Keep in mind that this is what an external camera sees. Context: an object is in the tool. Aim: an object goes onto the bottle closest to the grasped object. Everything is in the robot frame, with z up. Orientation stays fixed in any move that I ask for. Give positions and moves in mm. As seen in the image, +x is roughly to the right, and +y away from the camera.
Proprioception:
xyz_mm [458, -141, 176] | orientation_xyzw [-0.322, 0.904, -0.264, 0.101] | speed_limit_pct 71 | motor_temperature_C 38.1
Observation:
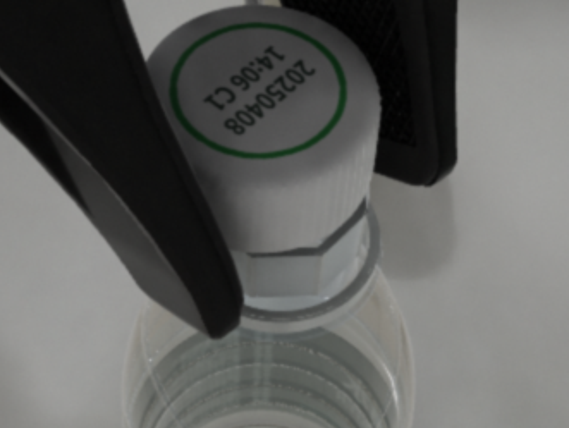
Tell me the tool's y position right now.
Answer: -141 mm

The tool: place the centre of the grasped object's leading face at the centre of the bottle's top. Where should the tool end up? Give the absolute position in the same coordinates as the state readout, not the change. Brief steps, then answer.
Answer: Now at [458, -141, 176]
Move by [3, 0, -6]
x: 458 + 3 = 461
y: -141 + 0 = -141
z: 176 - 6 = 170
Answer: [461, -141, 170]
